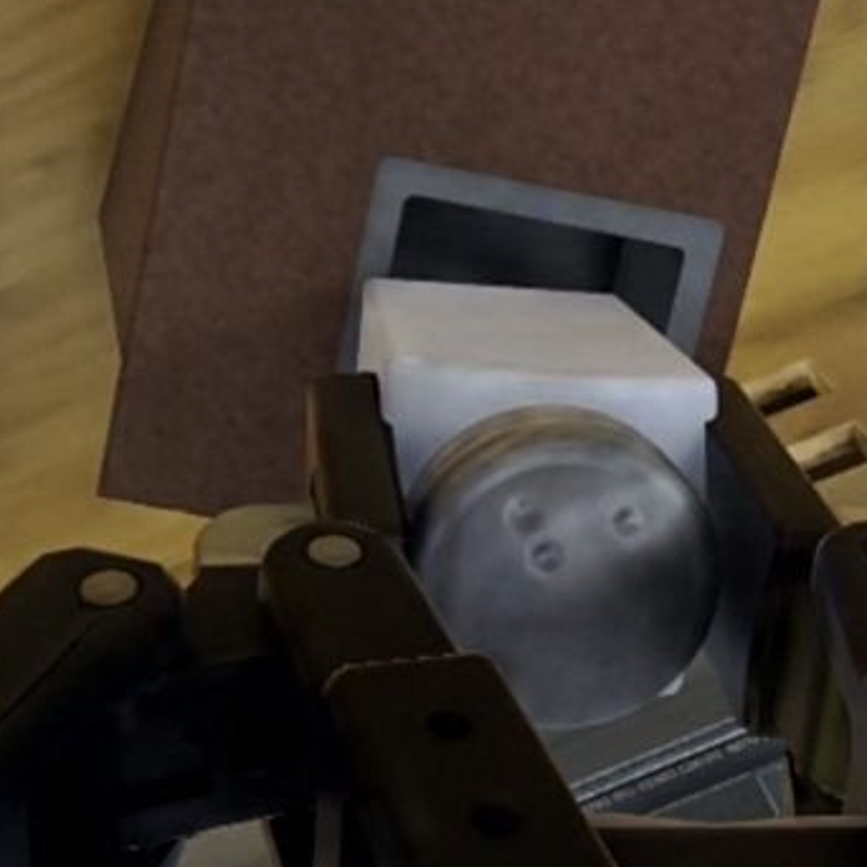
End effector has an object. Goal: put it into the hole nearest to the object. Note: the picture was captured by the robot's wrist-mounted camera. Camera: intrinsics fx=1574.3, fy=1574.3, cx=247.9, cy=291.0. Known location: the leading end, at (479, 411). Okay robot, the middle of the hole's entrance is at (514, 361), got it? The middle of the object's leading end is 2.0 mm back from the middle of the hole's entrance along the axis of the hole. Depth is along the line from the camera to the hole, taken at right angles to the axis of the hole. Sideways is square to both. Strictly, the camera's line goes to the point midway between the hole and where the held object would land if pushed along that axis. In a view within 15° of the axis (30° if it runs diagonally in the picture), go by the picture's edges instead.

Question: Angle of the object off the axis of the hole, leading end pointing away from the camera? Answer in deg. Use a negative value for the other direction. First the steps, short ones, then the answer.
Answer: Leading end at (479, 411)
50 mm back along its center line: (535, 529)
If it were straight, that would be at (540, 529)
The difference has a component of 2.5 px toward the camera
At about 9.24 px/mm, that's 2.5 / 9.24 = 0.3 mm
Its back end leans asin(0.3 / 50) = 0° that way
Final answer: 0
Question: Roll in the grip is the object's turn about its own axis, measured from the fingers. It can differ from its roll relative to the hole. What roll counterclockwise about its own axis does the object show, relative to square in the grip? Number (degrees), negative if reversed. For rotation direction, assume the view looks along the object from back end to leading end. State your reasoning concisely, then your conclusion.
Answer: Across its leading end, its midline runs from (354, 402) to (605, 419)
Square in the fingers, that would run from (354, 407) to (605, 414)
So it's rolled about 2° clockwise
Final answer: -2
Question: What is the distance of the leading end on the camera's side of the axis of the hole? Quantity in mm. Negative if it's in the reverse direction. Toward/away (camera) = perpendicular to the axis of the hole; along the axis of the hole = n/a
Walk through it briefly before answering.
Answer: Leading end at (479, 411), hole at (514, 361)
Gap along the axis ≈ 2.0 mm
Pushed straight in, it lands at (477, 407)
Its miss has a component of 21.8 px away from the camera
Scale that way ≈ 7.15 px/mm
Offset = 21.8 / 7.15 = 3.0 mm
Final answer: -3.0
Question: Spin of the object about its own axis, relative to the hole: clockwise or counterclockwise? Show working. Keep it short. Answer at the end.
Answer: Across its leading end, its midline runs from (354, 402) to (605, 419)
Matched to the hole, that would run from (356, 386) to (602, 435)
So it's rolled about 7° counterclockwise
Final answer: Counterclockwise
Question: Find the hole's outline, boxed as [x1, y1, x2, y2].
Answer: [346, 192, 687, 524]
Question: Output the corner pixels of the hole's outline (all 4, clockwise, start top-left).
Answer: (405, 192), (687, 248), (619, 524), (346, 470)
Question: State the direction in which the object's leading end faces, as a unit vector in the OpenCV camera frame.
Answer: [0.03, -0.17, 0.98]
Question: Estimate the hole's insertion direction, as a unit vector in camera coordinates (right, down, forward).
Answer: [0.02, -0.17, 0.99]
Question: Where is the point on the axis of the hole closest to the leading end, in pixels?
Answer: (516, 364)
